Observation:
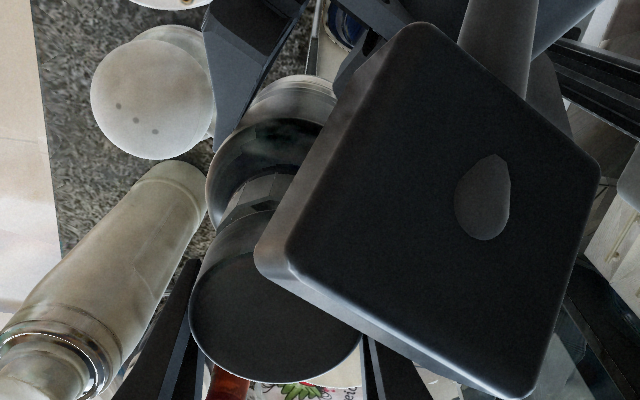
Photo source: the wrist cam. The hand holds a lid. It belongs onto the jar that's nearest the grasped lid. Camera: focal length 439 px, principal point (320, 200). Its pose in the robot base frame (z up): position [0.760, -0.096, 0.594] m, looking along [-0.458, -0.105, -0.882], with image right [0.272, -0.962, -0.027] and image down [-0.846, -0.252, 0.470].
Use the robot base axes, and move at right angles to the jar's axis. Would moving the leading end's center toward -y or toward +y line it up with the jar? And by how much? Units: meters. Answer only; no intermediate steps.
+y, 0.0024 m

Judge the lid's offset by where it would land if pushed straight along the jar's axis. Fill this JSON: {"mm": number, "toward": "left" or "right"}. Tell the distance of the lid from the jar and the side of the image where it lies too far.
{"mm": 2.3, "toward": "right"}

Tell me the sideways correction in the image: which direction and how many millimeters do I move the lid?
Left, 2.3 mm

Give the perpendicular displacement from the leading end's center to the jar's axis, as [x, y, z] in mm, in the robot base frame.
[1.3, 2.4, 0.0]

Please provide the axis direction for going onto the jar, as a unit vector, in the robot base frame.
[0.00, 0.00, -1.00]

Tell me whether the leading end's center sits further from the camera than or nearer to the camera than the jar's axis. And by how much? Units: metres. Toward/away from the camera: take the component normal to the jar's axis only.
further, 0.0015 m

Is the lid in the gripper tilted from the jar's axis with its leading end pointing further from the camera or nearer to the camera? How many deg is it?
further, 1.2°
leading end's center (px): (282, 276)
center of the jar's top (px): (278, 254)
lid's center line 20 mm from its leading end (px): (278, 323)
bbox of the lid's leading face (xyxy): [203, 207, 359, 334]
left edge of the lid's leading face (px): (202, 265)
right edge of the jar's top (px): (342, 264)
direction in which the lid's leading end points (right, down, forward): [-0.03, -0.46, 0.89]
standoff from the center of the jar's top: 0.0087 m
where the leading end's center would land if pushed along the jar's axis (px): (285, 259)
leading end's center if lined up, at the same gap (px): (275, 270)
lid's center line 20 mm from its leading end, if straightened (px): (274, 324)
